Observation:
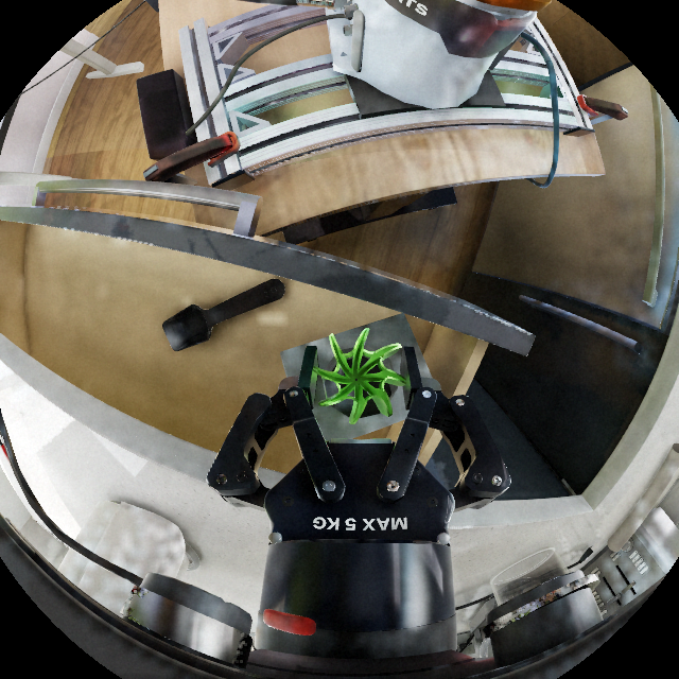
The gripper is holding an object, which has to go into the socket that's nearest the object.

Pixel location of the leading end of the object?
(356, 379)

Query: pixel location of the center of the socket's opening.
(359, 381)

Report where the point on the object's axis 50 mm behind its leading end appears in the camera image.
(361, 375)

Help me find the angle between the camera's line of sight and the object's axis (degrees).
4.5°

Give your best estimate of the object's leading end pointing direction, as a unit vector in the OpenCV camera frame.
[0.01, 0.20, 0.98]

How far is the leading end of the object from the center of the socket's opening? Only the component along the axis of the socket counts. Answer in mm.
Can't tell exactly from nearly end-on: about 0 to 6 mm. A look from the side would settle it.

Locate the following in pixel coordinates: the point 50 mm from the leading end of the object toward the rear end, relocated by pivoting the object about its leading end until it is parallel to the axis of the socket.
(359, 362)

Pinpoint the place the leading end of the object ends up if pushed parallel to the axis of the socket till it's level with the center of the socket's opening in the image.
(356, 380)

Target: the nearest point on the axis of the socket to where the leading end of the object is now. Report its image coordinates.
(359, 380)

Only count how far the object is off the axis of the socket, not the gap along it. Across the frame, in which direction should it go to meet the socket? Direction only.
right

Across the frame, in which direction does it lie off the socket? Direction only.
left

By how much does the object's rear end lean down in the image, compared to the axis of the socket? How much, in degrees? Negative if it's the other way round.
8.9

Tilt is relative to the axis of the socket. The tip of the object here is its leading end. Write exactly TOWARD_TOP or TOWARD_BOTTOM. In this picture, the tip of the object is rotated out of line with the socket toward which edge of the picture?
TOWARD_TOP

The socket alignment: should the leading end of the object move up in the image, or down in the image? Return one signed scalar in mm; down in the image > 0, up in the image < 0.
0.7
